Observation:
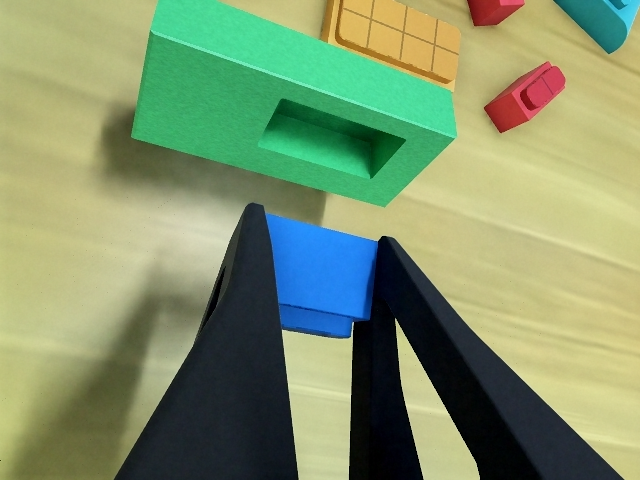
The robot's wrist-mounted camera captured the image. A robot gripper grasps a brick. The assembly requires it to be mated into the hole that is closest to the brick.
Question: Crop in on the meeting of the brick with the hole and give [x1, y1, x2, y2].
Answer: [120, 0, 510, 390]
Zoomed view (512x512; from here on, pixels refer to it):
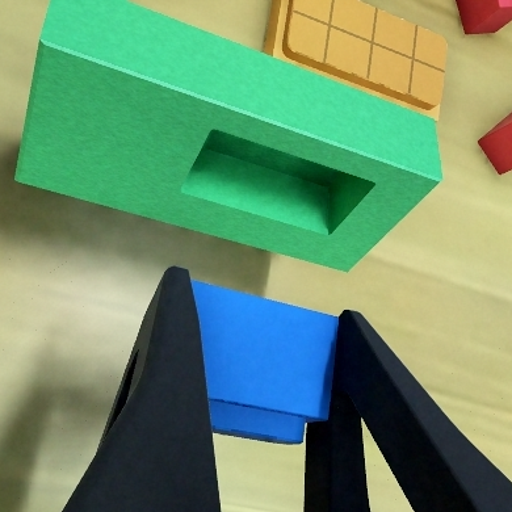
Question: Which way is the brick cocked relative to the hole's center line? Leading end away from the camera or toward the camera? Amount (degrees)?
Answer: toward, 15°
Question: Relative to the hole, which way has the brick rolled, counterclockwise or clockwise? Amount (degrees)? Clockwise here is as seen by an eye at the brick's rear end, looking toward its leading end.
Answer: clockwise, 1°
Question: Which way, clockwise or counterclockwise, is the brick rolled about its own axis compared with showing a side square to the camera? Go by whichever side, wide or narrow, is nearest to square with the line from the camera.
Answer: clockwise
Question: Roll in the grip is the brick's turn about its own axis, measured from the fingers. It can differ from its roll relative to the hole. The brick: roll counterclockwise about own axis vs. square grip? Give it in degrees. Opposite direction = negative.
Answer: -1
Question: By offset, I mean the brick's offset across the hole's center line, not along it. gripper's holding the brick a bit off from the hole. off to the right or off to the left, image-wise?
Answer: to the left
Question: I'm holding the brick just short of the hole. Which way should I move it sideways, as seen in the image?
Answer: Right.
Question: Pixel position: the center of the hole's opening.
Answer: x=276, y=187
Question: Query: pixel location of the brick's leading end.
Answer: x=248, y=306
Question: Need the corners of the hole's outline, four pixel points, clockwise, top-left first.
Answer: x=211, y=128, x=377, y=183, x=329, y=235, x=178, y=191
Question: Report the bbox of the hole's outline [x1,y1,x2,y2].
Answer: [178, 128, 377, 235]
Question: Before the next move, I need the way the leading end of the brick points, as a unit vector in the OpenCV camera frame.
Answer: [0.13, -0.96, 0.26]
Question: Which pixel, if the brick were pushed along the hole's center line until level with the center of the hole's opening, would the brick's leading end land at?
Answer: x=253, y=186
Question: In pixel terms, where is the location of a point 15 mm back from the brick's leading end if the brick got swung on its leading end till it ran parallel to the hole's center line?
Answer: x=245, y=379
